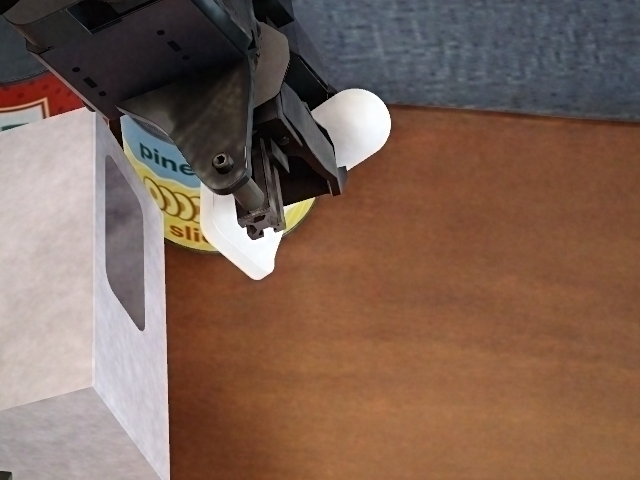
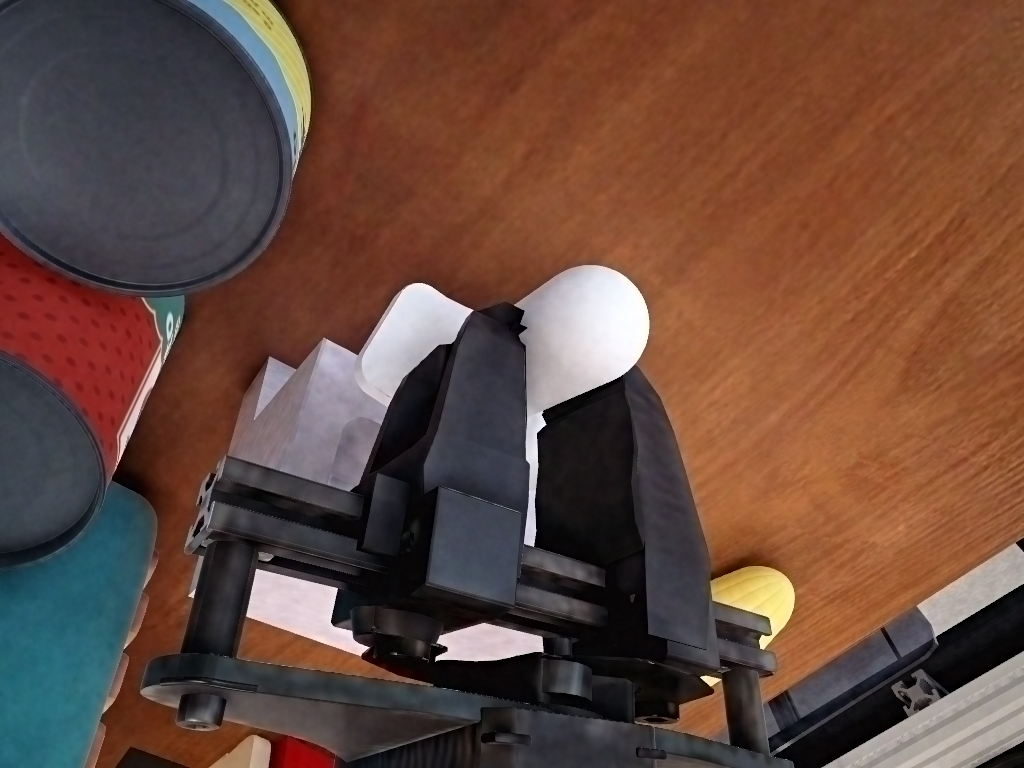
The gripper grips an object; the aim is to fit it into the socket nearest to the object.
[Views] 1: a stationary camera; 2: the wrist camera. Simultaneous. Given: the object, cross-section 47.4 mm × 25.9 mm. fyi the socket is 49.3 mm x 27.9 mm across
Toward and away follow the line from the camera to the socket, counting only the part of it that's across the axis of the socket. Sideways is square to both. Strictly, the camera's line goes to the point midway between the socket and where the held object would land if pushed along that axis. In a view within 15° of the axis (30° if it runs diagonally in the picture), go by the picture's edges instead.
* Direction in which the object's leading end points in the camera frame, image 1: [-0.76, 0.51, 0.41]
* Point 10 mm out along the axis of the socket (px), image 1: (158,232)
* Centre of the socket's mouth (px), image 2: (429,500)
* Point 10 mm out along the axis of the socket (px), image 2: (453,482)
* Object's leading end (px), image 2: (468,392)
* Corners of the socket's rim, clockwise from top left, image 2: (348,408), (518,491), (510,592), (319,512)
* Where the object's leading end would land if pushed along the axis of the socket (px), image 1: (136,233)
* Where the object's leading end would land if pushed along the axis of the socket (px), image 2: (398,452)
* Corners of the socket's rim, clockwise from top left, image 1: (105,146), (143,206), (145,339), (105,281)
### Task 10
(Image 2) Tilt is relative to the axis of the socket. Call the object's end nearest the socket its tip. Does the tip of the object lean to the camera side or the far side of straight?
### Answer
It leans to the far side, by 20°.
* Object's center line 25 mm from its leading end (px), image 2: (525,362)
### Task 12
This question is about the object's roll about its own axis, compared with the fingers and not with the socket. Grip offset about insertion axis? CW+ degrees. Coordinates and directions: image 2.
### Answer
+14°
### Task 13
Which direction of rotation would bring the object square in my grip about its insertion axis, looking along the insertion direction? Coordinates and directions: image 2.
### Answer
Counterclockwise
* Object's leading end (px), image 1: (230,207)
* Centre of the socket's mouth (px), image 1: (125,242)
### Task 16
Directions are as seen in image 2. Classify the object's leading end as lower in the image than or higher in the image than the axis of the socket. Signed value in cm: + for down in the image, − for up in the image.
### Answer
-1.32
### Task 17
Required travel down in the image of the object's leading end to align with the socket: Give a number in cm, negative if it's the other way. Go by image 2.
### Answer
+1.32
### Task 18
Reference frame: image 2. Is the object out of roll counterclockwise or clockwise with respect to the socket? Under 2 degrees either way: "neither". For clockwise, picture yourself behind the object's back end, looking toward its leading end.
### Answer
Clockwise
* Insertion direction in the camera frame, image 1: [-0.94, 0.26, 0.21]
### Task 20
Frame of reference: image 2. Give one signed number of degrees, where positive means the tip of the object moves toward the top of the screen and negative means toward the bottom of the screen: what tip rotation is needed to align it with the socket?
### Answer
-7
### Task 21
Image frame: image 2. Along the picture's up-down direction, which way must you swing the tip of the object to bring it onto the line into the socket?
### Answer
Downward
